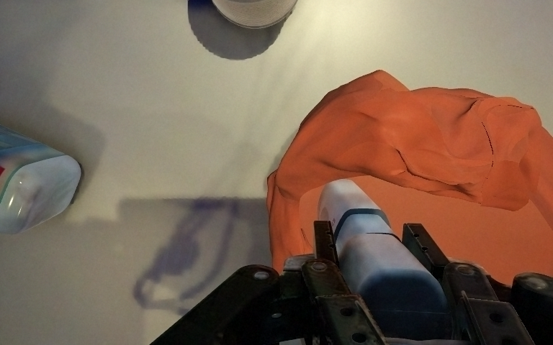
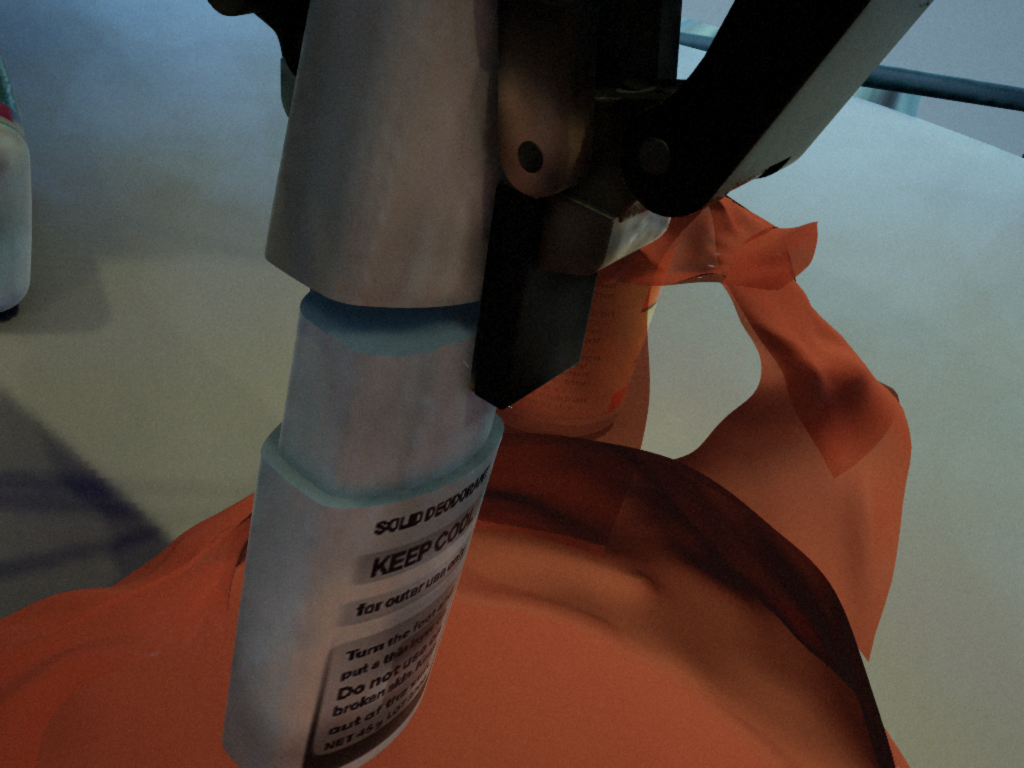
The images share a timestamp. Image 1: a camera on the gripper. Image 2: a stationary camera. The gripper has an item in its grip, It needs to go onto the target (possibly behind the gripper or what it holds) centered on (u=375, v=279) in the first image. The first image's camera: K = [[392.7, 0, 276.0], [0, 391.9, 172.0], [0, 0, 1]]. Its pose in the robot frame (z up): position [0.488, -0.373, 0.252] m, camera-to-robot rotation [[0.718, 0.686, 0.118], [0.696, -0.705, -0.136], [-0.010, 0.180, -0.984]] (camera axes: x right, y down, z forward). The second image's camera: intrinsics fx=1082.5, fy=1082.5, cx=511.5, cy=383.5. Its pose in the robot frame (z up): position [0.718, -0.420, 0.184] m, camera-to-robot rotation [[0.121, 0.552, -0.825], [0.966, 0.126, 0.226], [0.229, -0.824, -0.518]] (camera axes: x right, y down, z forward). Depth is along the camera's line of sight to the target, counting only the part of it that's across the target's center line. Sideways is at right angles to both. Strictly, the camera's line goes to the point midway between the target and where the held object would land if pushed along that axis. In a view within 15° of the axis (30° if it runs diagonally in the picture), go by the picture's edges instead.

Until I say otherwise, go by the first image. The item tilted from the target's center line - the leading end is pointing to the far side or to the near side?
Far side

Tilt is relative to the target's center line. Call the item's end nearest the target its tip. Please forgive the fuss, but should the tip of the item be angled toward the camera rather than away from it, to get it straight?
Yes

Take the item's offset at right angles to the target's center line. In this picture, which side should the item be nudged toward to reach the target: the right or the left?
It should be nudged toward the right.

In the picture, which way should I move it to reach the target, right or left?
right
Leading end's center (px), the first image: (370, 289)
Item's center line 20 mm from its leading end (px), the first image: (381, 310)
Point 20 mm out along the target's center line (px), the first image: (388, 304)
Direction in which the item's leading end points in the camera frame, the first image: [0.05, -0.08, 1.00]
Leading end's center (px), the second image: (403, 261)
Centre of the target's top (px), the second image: (418, 300)
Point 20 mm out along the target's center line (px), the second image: (442, 184)
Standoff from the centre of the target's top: 5.6 mm
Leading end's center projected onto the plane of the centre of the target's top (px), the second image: (397, 293)
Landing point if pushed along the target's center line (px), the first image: (367, 282)
